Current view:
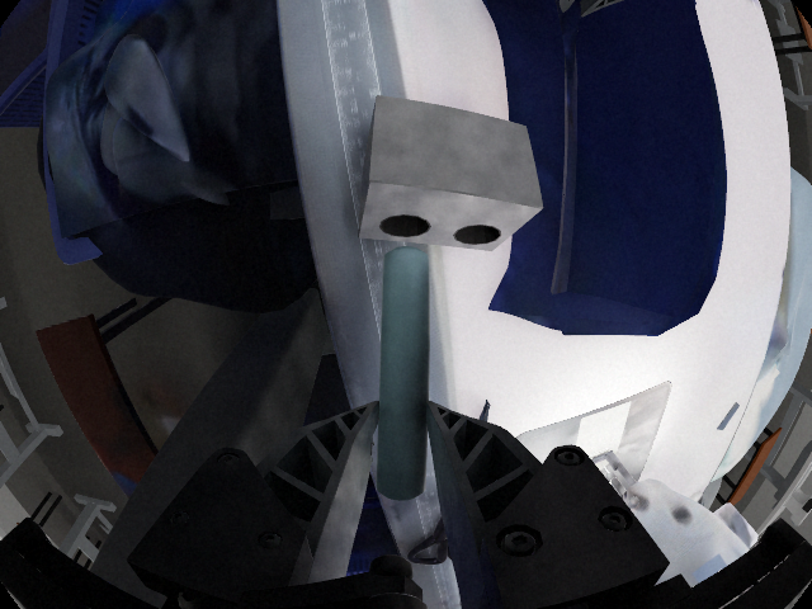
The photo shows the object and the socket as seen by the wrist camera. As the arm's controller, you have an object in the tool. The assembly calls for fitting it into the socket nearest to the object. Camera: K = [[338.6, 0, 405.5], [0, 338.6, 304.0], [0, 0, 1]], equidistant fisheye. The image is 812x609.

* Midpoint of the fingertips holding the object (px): (402, 406)

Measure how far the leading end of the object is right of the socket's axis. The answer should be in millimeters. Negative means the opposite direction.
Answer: +1
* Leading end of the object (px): (406, 251)
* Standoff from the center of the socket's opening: 13 mm
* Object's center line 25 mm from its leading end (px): (405, 314)

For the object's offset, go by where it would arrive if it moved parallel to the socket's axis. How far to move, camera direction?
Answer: 5 mm away from the camera.
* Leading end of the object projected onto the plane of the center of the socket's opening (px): (407, 221)
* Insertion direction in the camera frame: [0.01, -0.97, 0.23]
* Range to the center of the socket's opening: 14.2 cm
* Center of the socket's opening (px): (405, 226)
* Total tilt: 1 degree
